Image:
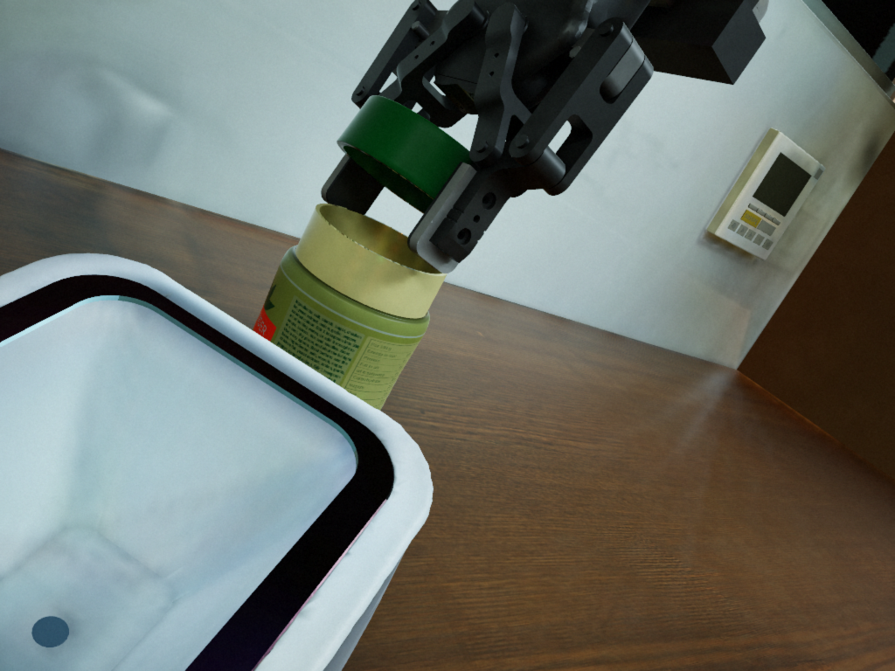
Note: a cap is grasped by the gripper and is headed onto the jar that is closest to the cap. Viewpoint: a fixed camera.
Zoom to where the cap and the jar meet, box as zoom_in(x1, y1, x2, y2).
zoom_in(230, 20, 530, 320)
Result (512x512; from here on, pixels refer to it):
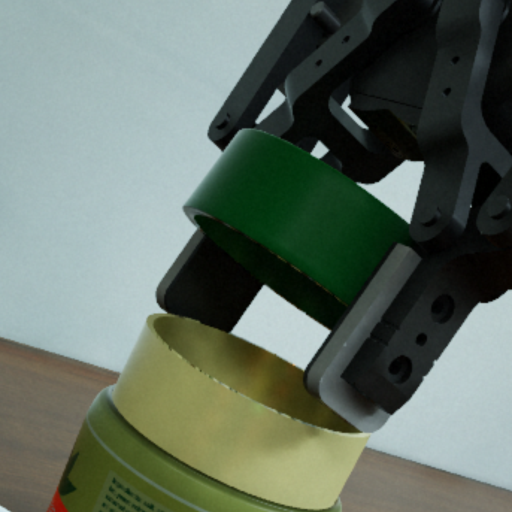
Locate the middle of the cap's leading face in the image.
(300, 293)
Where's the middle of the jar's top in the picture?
(261, 373)
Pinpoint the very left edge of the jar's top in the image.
(147, 315)
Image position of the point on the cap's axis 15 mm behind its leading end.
(335, 241)
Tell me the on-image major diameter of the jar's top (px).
251
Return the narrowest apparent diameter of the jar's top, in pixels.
53
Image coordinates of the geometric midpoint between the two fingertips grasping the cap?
(254, 363)
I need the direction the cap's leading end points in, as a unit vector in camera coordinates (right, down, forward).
[-0.56, 0.83, 0.00]
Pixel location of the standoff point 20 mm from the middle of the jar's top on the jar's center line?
(298, 301)
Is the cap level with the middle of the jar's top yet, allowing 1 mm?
no
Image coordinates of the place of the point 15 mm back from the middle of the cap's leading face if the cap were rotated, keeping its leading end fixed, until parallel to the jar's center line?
(328, 236)
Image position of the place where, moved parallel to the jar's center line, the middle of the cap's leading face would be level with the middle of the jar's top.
(260, 373)
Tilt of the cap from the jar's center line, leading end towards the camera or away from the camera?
towards
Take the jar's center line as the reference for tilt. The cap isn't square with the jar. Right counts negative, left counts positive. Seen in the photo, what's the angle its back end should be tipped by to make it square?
8°
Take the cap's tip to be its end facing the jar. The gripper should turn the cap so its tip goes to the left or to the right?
So the tip goes to the right.
